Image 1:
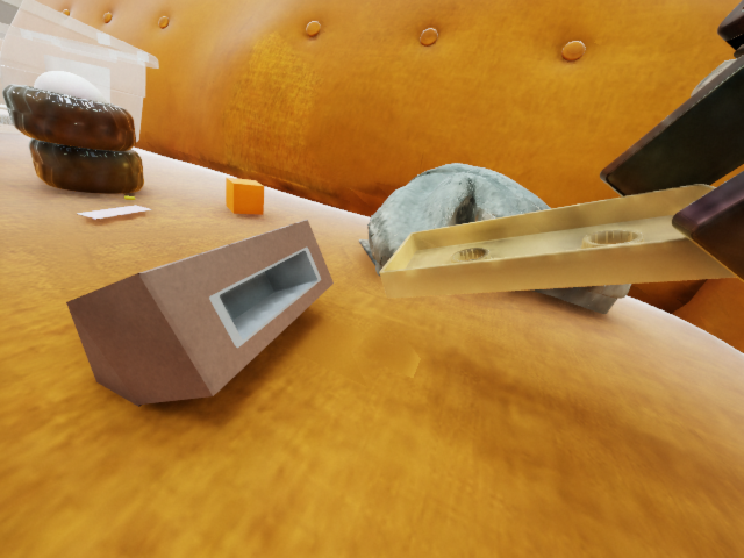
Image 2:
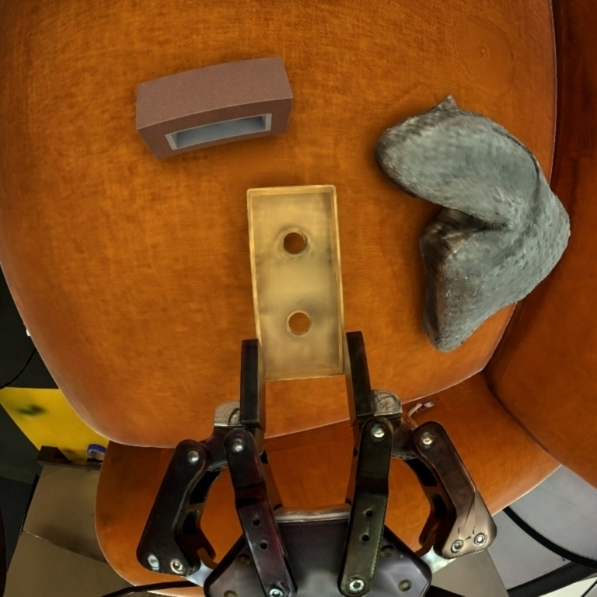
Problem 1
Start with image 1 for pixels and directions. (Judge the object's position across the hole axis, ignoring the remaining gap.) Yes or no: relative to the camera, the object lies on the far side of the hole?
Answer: Yes
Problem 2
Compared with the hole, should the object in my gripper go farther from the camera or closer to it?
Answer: It should go closer to the camera.
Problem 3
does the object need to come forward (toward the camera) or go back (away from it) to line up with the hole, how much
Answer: forward, 29 mm
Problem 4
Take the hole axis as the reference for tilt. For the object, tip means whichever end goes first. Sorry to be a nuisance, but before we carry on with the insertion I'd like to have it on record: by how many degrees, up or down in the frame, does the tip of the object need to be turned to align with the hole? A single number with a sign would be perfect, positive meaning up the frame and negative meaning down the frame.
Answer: -8°
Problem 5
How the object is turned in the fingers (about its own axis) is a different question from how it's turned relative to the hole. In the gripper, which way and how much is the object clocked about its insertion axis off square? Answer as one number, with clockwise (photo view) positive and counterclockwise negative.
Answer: 3°
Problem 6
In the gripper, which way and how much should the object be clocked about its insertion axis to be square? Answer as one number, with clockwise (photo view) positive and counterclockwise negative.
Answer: -3°
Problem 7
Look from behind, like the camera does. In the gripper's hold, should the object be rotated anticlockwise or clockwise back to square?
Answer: It should be rotated anticlockwise by 3 degrees.
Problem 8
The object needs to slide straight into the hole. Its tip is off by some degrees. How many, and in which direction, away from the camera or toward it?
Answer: 7 degrees, away from the camera.
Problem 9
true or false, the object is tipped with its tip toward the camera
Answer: false
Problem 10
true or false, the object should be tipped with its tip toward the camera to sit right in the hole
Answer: true
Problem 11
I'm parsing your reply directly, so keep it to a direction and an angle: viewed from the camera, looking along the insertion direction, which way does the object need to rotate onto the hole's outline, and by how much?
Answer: clockwise 5°
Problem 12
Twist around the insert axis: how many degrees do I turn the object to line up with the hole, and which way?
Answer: 5°, clockwise
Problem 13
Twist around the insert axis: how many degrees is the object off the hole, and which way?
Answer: 5°, counterclockwise
